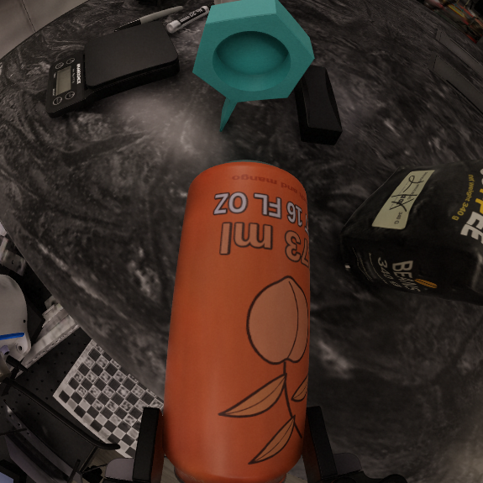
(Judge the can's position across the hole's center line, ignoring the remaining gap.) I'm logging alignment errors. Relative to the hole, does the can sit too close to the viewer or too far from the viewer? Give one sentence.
It sits too close to the viewer.
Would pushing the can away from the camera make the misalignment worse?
No
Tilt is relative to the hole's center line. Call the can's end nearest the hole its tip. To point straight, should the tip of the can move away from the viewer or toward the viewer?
toward
